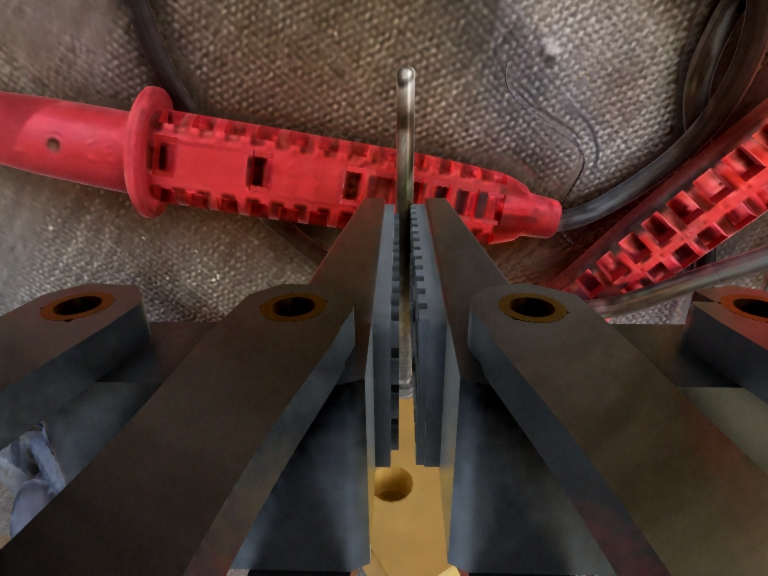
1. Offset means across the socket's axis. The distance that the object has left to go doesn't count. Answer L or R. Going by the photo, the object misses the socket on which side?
R

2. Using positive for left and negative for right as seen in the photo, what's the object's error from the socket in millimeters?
-2.4 mm

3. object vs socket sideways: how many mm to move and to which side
2.4 mm, left

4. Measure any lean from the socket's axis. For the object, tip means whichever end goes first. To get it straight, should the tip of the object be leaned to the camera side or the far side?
Lean it 7° to the far side.

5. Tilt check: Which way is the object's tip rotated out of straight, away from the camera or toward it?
The tip is rotated 7° toward the camera.

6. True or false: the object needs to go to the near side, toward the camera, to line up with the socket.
False
